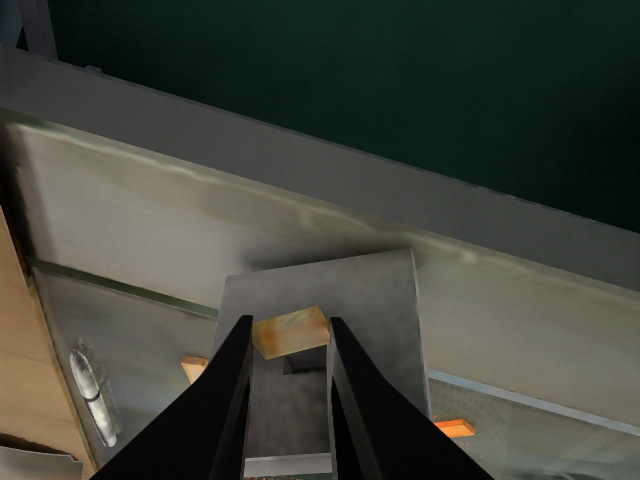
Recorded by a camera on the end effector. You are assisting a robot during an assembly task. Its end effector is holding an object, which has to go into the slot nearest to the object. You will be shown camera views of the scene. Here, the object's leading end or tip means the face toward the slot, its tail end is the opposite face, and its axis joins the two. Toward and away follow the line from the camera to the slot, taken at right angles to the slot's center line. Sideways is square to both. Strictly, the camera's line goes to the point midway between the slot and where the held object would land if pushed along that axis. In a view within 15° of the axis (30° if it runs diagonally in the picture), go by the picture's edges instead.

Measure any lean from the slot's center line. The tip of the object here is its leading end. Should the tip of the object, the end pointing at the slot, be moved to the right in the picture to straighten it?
No

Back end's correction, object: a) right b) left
a

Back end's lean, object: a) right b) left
b

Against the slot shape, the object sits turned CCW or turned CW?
CCW

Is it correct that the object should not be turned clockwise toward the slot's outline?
No

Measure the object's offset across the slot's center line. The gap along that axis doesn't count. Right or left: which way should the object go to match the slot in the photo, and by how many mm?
Right, 2.9 mm

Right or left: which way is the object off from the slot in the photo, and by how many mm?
Left, 2.9 mm

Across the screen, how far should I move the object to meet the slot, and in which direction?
2.9 mm to the right
